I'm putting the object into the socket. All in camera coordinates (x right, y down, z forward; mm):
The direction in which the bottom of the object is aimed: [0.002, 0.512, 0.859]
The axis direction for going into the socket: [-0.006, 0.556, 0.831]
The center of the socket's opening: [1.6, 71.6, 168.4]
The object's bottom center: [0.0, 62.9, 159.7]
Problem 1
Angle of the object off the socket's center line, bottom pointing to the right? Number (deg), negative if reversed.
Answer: 0
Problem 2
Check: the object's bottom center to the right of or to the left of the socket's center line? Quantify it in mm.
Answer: Left, 1.7 mm
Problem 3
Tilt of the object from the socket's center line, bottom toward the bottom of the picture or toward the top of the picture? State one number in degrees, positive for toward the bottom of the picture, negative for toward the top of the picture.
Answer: -3
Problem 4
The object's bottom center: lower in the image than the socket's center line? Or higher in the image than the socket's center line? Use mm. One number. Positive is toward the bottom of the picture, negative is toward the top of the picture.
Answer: -2.4
